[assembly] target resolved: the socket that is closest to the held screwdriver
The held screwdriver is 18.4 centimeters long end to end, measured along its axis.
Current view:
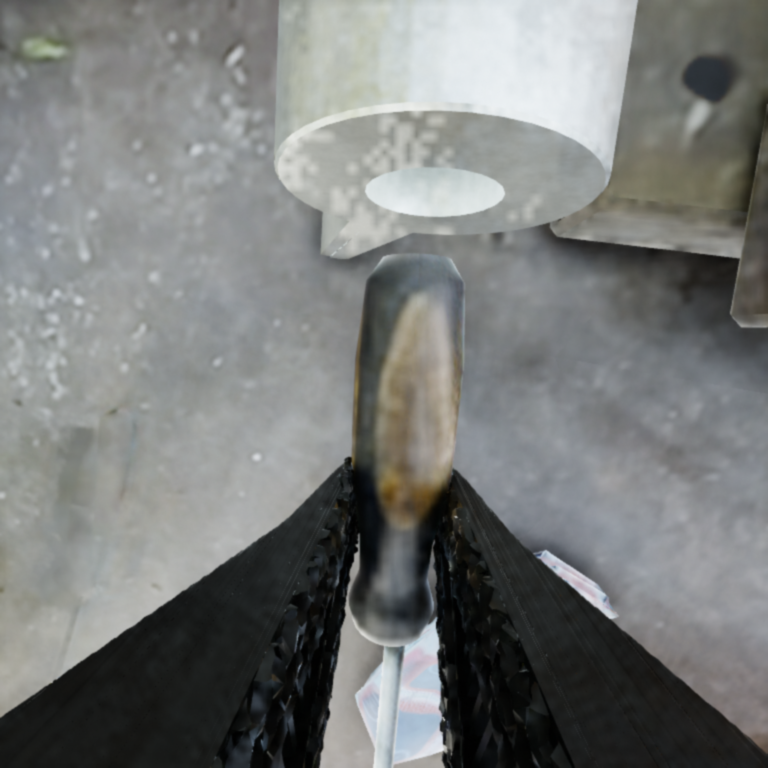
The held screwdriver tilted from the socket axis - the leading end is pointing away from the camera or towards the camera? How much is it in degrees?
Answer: 0°
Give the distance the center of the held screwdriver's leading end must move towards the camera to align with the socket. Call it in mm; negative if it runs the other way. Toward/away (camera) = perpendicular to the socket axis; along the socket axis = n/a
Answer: 6.3
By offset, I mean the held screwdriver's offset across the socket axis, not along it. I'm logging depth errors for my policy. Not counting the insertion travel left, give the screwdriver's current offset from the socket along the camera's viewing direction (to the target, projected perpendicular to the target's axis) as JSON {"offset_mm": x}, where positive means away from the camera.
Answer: {"offset_mm": 6.3}
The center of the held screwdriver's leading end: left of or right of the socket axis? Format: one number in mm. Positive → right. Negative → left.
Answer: -2.1
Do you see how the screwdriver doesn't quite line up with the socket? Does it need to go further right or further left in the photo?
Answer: It needs to go further right.
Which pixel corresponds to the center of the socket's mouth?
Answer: [433, 196]
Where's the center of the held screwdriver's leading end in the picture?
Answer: [417, 254]
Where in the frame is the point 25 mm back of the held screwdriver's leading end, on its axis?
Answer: [408, 371]
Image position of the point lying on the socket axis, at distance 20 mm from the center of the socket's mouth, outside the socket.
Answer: [423, 302]
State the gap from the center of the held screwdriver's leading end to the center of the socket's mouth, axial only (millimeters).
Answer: 9.7
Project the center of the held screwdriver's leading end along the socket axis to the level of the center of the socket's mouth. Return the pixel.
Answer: [421, 206]
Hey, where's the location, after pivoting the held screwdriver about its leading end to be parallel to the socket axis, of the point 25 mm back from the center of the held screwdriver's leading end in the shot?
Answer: [407, 371]
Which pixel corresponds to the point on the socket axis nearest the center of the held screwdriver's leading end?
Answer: [428, 249]
